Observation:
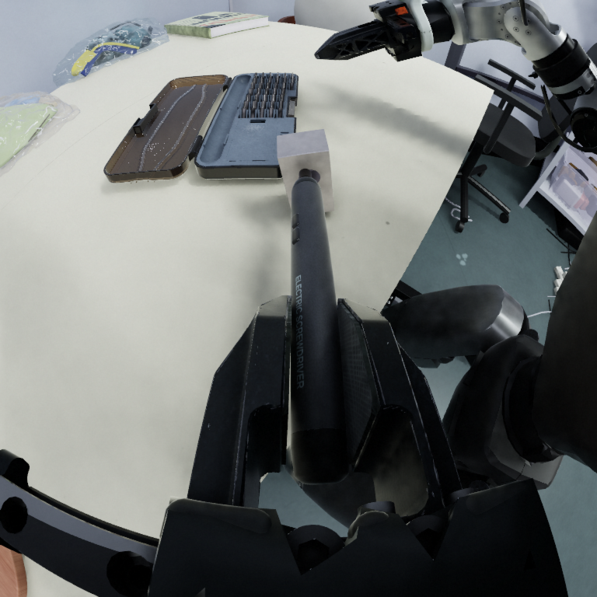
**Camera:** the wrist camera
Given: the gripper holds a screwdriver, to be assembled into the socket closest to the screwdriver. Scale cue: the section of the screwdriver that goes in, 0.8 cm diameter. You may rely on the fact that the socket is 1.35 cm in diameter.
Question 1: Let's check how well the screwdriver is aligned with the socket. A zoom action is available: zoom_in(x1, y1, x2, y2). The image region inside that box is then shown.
zoom_in(250, 130, 350, 230)
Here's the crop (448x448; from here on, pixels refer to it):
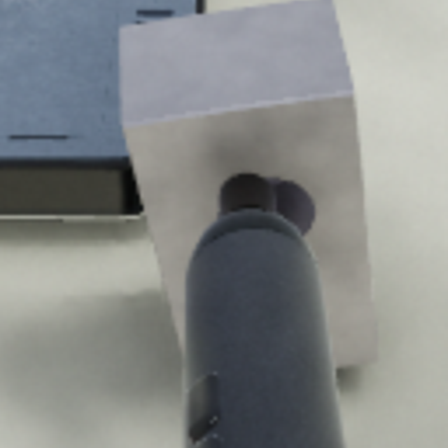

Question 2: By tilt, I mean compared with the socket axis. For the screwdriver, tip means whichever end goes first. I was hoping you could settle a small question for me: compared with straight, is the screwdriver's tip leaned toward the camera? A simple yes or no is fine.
No

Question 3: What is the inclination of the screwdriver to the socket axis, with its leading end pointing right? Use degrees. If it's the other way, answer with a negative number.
1
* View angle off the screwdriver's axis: 27°
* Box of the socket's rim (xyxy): [217, 177, 315, 251]

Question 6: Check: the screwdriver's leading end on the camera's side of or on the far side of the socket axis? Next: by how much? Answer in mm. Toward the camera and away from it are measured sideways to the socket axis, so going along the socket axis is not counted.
Camera's side, 5 mm

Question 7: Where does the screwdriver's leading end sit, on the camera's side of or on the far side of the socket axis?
Camera's side
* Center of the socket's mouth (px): (266, 215)
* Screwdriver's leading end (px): (246, 196)
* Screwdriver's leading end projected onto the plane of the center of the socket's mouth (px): (245, 187)
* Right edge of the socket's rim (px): (316, 210)
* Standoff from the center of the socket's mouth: 2 mm
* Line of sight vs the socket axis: 41°
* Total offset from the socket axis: 6 mm
